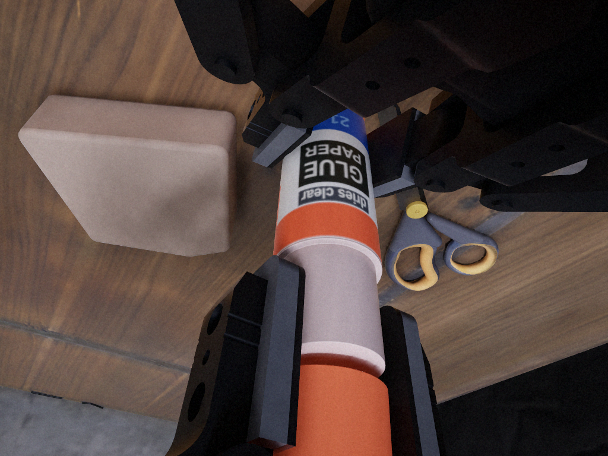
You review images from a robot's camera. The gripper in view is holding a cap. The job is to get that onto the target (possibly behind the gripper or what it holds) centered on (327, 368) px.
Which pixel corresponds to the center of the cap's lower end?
x=323, y=390

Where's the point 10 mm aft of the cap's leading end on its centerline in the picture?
x=321, y=442

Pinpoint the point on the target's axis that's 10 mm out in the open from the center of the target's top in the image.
x=327, y=419

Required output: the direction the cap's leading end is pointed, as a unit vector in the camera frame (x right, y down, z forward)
[0.06, -0.75, 0.66]

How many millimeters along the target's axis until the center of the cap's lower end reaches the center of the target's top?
2.8 mm

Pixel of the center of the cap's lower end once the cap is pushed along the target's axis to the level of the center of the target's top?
x=323, y=377

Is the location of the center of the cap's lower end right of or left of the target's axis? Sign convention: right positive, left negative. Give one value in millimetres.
-0.9

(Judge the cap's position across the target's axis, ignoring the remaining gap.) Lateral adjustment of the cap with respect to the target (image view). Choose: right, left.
Right

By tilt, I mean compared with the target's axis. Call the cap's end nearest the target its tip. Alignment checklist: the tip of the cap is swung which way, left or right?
right

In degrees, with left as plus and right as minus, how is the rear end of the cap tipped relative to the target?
+2°

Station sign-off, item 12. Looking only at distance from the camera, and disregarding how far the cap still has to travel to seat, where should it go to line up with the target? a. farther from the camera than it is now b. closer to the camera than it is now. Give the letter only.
b

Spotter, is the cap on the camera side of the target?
No
